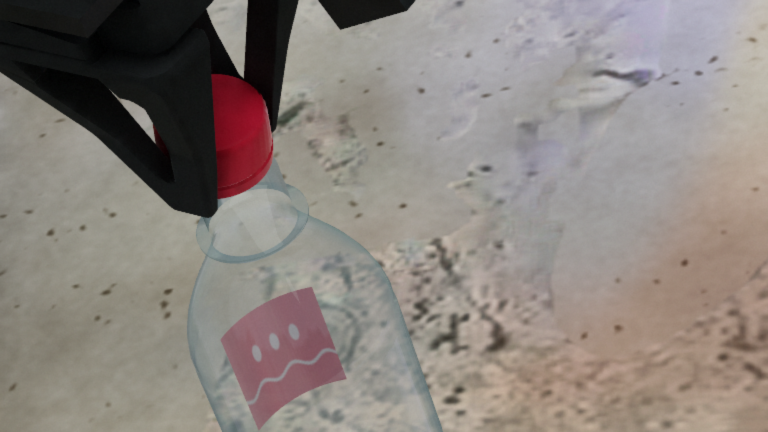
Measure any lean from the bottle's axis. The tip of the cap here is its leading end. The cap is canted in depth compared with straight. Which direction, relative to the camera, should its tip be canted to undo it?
Toward the camera
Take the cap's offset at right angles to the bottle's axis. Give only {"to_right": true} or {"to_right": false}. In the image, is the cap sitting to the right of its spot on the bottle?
{"to_right": false}
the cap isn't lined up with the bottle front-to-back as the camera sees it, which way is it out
back, away from the camera
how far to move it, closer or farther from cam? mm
closer, 3.0 mm
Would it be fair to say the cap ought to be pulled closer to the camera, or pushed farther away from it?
pulled
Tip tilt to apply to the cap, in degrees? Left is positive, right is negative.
-9°
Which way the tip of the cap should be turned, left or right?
It should be turned to the right.
